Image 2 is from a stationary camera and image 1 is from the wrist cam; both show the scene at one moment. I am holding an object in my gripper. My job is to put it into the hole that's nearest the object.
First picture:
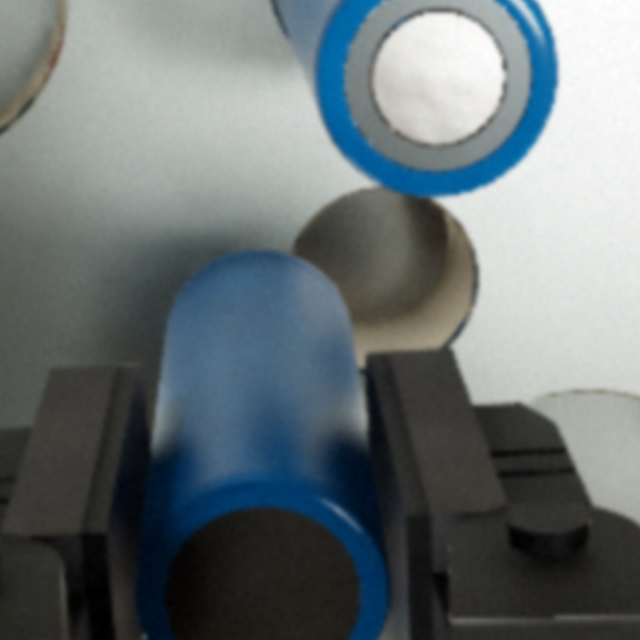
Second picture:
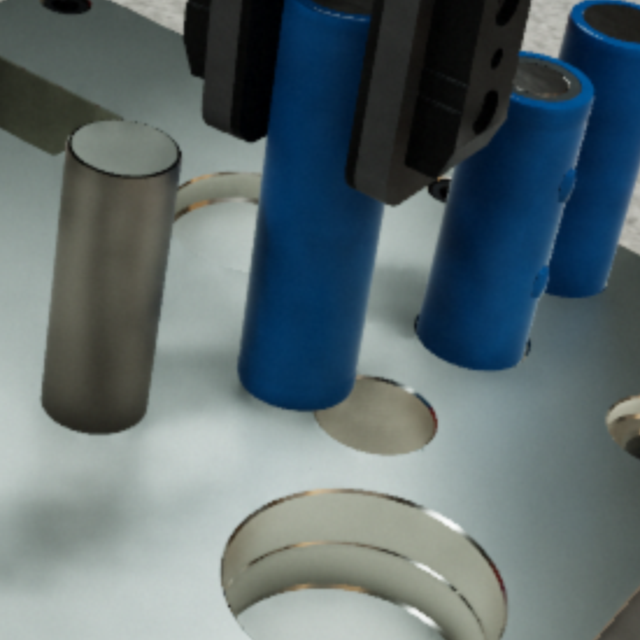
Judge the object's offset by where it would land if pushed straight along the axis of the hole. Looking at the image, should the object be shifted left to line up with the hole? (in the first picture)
No

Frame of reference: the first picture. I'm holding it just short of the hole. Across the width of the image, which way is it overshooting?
To the left.

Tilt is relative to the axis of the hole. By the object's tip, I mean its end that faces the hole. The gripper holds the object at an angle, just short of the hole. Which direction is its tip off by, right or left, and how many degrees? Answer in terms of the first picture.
Right, 3 degrees

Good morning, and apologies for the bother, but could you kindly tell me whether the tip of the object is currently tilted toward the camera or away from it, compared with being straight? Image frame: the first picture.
Away

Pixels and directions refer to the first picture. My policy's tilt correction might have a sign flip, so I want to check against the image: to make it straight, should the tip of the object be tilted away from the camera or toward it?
The tip should be tilted toward the camera.

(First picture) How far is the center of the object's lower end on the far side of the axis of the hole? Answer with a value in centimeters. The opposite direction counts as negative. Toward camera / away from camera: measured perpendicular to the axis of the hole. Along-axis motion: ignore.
0.11

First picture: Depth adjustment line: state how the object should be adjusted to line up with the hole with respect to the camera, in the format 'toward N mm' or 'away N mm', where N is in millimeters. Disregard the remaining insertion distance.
toward 1.1 mm
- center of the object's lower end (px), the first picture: [259, 336]
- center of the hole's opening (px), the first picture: [382, 282]
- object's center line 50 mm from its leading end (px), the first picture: [261, 526]
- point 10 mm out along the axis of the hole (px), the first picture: [394, 312]
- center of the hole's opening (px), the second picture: [375, 414]
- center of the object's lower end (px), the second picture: [295, 379]
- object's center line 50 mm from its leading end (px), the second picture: [339, 84]
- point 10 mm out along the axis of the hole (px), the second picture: [387, 362]
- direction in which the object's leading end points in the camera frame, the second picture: [-0.14, 0.84, 0.53]
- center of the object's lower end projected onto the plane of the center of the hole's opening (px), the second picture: [293, 389]
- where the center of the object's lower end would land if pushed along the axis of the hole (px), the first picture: [258, 329]

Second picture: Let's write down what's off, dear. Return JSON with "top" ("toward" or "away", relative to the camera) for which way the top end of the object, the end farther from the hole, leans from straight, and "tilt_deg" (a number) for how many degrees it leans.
{"top": "away", "tilt_deg": 3}
